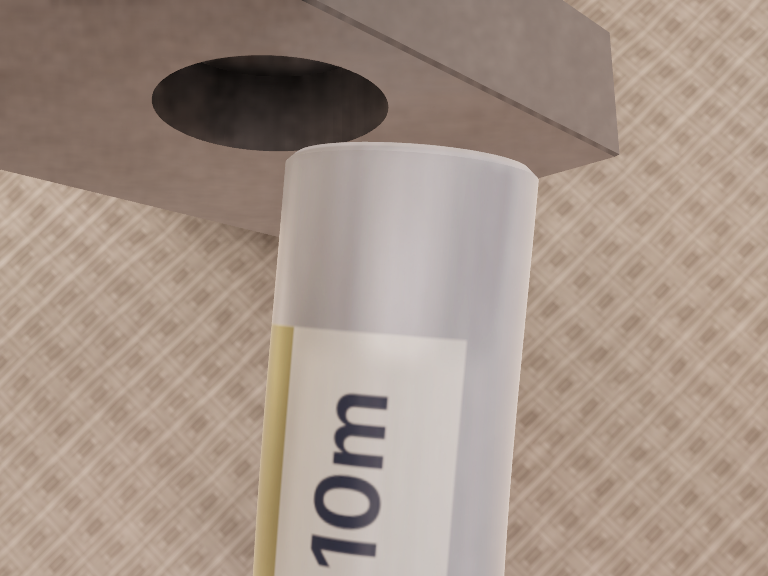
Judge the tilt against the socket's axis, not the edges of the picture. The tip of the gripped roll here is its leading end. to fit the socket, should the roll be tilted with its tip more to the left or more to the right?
left

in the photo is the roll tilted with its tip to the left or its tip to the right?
right

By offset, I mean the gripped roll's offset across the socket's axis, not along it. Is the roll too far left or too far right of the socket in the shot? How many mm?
Right, 22.1 mm

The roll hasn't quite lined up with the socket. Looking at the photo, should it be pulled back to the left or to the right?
It should be pulled back to the left.

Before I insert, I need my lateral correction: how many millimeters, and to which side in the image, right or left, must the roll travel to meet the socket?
22.1 mm, left

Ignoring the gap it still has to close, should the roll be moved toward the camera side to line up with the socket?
No

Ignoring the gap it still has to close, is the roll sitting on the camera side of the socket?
Yes

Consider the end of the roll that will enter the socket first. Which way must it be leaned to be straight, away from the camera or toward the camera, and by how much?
Away from the camera, 11°

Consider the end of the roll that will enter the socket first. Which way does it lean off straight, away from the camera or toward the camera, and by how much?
Toward the camera, 11°
